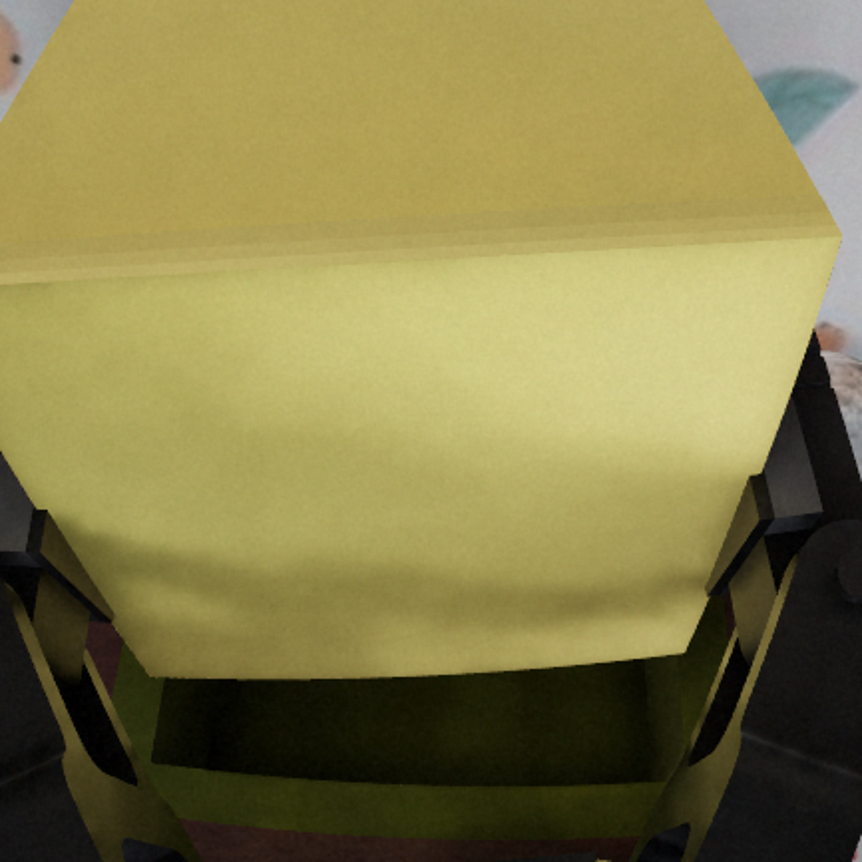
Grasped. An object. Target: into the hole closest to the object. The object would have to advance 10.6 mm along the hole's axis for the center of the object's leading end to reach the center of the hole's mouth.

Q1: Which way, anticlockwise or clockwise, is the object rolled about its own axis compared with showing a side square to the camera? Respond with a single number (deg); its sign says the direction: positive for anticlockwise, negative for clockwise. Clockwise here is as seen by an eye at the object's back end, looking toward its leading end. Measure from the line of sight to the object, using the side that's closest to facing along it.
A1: -4

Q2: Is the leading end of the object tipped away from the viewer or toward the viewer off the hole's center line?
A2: toward

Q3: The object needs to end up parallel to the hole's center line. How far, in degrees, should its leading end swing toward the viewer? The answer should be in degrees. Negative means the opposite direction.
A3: -6

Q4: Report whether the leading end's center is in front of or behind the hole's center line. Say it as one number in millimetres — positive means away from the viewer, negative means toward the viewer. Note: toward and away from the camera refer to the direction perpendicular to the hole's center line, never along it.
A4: 9.3

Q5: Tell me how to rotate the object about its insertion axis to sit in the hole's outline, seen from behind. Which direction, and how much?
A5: Clockwise, 4 degrees
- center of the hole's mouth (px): [423, 548]
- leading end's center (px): [409, 464]
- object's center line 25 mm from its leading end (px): [397, 350]
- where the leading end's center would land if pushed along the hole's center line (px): [413, 496]
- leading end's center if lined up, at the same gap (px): [419, 518]
